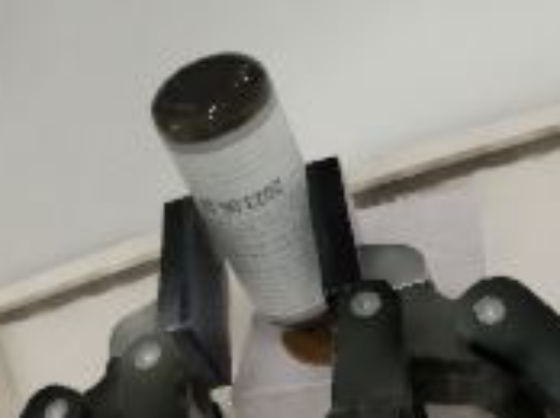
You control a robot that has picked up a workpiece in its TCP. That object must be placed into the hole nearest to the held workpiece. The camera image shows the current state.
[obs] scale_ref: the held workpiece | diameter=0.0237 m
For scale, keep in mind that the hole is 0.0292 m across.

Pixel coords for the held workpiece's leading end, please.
[307, 306]

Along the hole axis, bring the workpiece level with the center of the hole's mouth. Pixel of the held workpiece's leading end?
[315, 323]

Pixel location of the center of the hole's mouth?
[342, 319]

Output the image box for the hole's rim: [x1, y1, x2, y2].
[287, 280, 399, 361]

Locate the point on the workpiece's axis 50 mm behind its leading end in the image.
[238, 156]

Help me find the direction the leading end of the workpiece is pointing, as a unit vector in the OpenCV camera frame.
[0.32, 0.57, 0.75]

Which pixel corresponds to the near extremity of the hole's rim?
[358, 354]

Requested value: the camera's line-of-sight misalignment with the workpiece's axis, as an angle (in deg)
41°

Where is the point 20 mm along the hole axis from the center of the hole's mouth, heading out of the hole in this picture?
[316, 255]

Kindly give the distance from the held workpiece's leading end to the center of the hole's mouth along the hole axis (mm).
5.8 mm

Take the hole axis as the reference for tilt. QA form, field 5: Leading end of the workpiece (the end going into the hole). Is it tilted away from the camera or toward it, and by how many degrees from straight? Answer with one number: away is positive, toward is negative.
13°

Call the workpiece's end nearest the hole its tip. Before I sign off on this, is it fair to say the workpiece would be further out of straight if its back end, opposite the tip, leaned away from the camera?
No

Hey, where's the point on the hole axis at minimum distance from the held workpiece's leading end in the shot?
[335, 301]

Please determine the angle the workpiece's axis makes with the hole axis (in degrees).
13°
